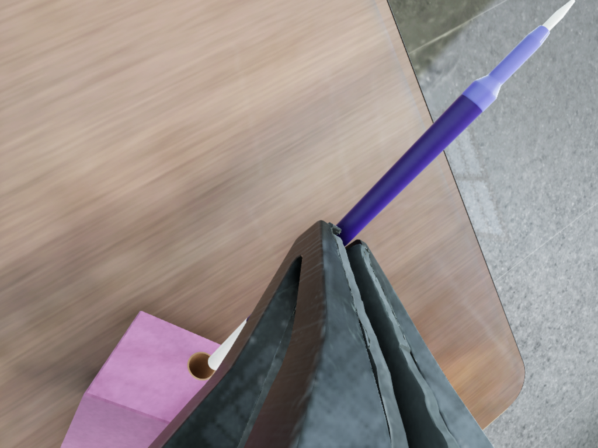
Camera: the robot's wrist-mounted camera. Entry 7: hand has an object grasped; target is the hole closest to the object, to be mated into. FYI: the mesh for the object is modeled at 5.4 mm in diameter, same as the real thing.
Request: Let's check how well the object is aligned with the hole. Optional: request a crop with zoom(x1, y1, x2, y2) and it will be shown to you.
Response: zoom(150, 310, 250, 410)
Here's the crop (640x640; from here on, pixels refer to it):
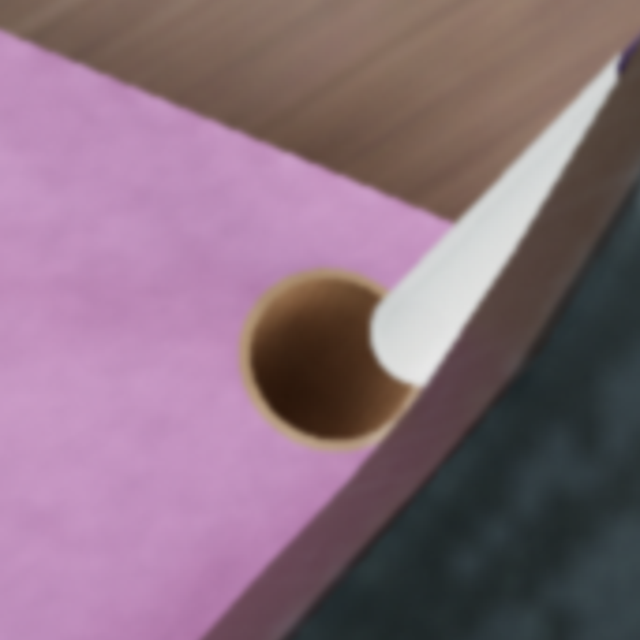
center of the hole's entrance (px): [334, 356]
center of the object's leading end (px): [417, 335]
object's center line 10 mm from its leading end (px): [505, 246]
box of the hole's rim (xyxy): [250, 278, 414, 440]
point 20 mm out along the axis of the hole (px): [490, 142]
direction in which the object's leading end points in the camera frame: [-0.59, 0.67, 0.45]
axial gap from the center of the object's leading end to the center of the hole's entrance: 1 mm
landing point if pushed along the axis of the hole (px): [409, 345]
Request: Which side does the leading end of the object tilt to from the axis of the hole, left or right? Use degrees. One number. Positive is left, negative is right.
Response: 5
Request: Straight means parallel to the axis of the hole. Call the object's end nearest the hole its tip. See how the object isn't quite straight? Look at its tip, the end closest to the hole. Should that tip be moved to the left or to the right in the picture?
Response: Right
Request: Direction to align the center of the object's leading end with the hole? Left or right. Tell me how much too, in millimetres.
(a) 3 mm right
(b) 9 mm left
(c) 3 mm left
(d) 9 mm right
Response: c
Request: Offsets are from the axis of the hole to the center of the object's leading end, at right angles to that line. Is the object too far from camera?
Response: Yes
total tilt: 5 degrees
